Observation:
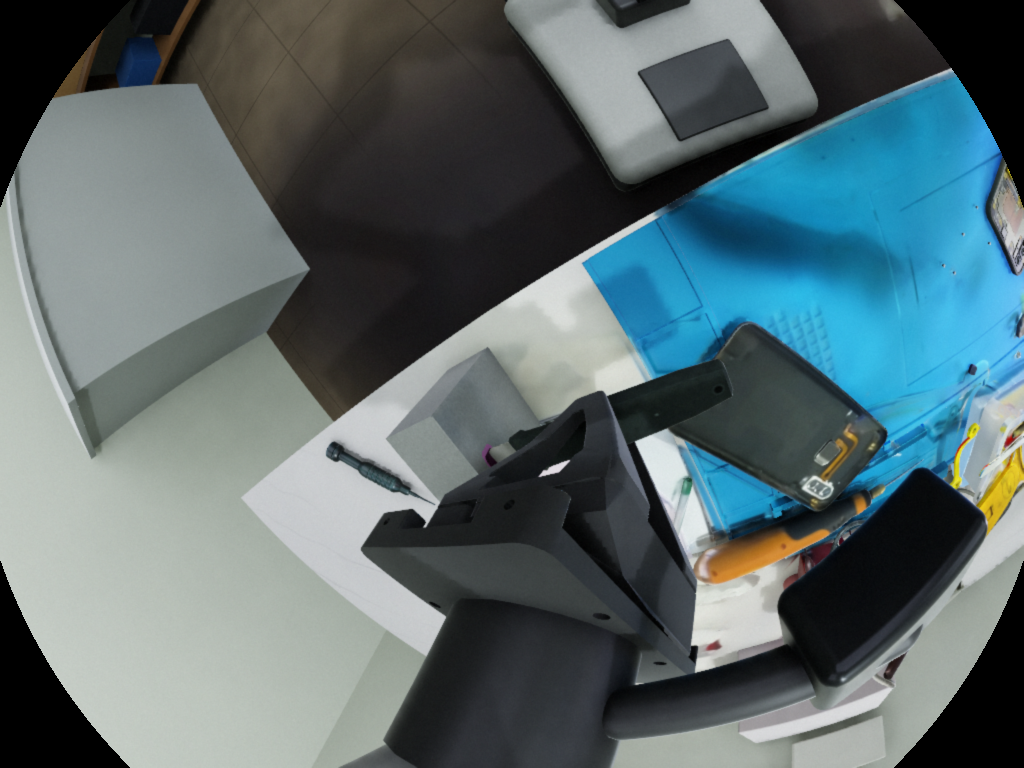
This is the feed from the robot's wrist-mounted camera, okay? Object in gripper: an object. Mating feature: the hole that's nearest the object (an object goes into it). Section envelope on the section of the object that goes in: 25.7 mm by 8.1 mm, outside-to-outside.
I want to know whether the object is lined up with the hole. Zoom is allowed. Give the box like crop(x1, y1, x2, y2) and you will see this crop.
crop(400, 300, 690, 590)
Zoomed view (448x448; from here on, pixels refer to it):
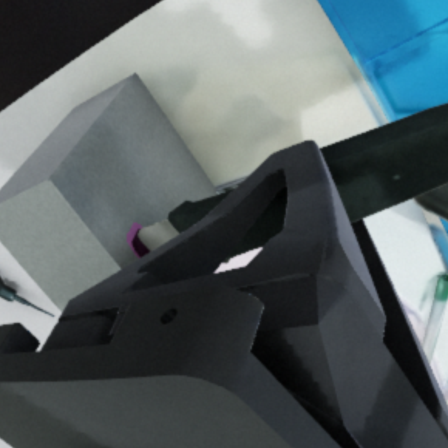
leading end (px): [151, 251]
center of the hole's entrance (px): [157, 264]
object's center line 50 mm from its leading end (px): [281, 207]
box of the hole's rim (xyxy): [129, 226, 182, 300]
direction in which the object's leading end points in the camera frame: [-0.79, 0.37, 0.49]
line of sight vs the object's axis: 54°
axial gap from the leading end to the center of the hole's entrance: 2 mm
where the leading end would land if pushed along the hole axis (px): [146, 253]
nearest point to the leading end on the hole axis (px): [163, 262]
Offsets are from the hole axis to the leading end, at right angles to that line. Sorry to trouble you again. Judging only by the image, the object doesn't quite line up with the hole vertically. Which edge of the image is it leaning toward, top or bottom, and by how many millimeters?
Top, 5 mm
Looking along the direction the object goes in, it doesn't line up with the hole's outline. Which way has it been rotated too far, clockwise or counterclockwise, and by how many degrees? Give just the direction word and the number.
counterclockwise 10
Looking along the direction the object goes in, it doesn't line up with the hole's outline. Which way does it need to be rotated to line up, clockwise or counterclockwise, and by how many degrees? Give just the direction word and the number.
clockwise 10
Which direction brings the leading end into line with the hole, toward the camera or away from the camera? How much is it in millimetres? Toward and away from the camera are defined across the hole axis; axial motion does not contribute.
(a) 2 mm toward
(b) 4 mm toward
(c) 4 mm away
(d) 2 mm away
c
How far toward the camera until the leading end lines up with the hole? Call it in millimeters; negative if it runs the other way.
-4
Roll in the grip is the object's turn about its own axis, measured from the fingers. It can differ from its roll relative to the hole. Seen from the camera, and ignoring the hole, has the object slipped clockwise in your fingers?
No
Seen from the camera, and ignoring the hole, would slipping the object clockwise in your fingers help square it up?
Yes
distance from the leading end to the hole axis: 6 mm
